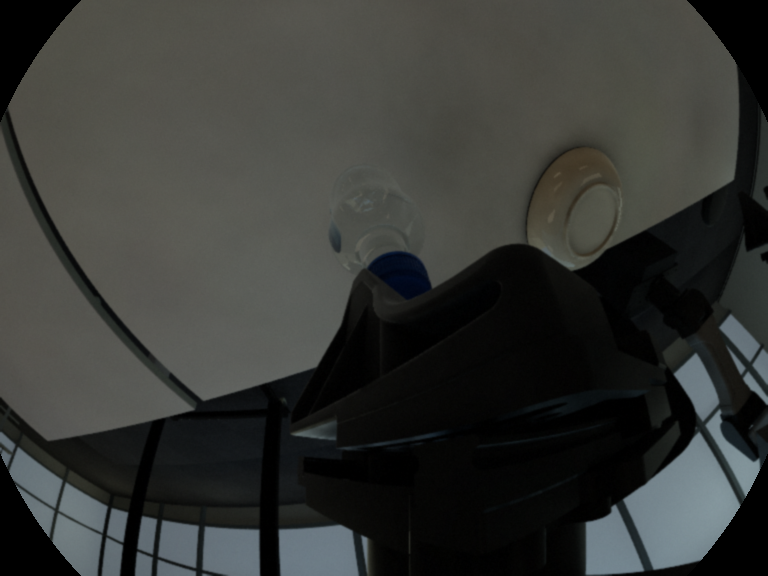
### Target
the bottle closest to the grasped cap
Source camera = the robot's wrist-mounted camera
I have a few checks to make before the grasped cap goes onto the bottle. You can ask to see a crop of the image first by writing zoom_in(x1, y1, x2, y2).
zoom_in(320, 210, 440, 330)
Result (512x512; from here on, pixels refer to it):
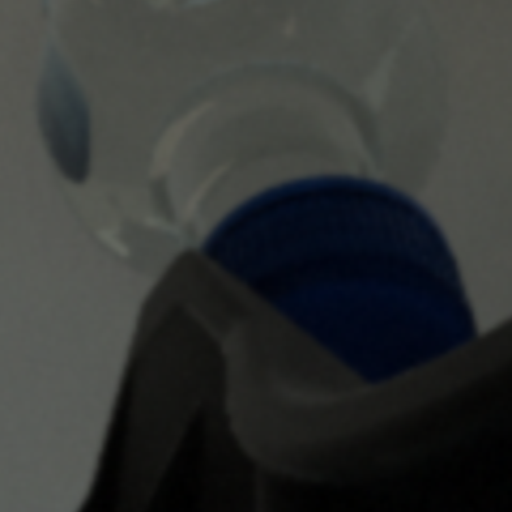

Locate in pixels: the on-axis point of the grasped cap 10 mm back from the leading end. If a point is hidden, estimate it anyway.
(333, 342)

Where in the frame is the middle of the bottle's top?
(288, 233)

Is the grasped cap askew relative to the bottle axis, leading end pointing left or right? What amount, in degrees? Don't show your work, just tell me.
right, 4°

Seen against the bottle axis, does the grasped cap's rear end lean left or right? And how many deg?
left, 4°

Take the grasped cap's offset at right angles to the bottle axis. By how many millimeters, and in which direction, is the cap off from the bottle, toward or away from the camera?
3.1 mm away from the camera

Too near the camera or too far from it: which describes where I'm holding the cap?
Too far from it.

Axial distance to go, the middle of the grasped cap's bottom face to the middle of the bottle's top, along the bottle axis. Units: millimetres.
9.2 mm

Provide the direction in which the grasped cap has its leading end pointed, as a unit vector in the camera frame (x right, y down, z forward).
[-0.11, -0.64, 0.76]

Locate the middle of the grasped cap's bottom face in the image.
(321, 288)

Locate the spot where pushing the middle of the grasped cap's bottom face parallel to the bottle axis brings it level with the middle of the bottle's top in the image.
(307, 249)

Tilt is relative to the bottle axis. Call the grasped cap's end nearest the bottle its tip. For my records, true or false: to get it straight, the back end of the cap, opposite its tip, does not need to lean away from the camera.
True

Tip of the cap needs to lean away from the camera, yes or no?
Yes

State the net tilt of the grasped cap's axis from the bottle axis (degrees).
6°
